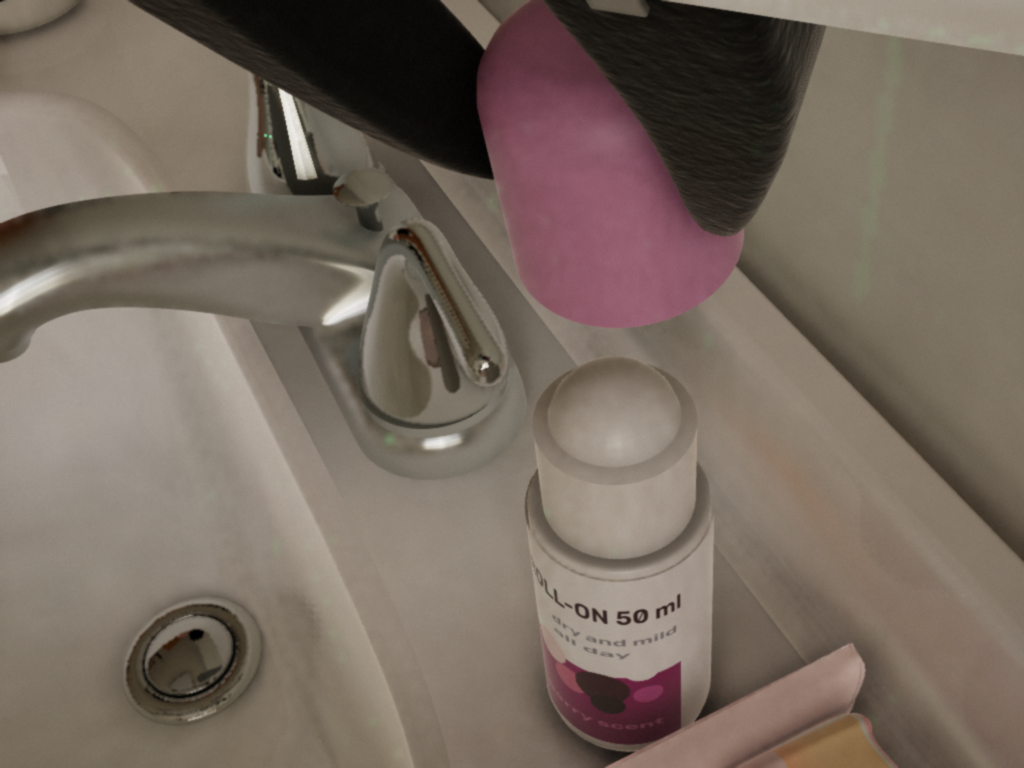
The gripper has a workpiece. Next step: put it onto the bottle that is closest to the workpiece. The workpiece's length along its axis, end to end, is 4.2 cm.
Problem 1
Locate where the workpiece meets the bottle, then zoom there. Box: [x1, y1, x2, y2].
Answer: [400, 20, 870, 490]
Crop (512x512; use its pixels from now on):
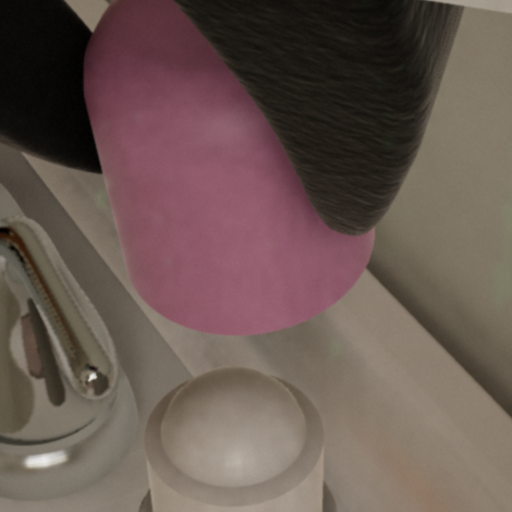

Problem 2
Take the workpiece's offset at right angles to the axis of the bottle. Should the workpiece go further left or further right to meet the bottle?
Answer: left

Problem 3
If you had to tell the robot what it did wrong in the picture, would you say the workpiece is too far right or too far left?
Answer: I'd say it's too far right.

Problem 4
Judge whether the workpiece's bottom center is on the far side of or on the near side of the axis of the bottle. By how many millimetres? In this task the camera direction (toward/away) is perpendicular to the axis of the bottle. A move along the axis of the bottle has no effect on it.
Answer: far side, 1.1 mm

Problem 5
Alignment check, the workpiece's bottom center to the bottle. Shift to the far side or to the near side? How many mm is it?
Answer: near side, 1.1 mm

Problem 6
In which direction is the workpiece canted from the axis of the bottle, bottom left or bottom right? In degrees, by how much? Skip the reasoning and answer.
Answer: right, 4.6°

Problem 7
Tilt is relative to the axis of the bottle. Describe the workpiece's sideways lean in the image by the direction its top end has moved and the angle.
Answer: Left, 4.6°

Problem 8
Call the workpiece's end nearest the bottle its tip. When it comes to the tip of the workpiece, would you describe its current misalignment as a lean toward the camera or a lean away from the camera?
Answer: Away
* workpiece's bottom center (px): (247, 239)
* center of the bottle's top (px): (231, 390)
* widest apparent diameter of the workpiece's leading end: 252 px
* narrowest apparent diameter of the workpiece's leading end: 181 px
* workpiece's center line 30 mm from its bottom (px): (223, 81)
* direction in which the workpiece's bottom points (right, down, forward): [0.18, 0.60, 0.78]
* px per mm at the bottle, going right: 6.1
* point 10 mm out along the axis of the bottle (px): (229, 347)
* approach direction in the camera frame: [0.09, 0.67, 0.74]

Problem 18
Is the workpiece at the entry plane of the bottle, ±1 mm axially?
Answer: no
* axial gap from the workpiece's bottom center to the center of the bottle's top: 31.5 mm
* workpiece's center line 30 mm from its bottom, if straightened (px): (241, 67)
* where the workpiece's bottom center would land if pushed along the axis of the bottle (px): (252, 384)
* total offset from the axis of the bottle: 3.7 mm
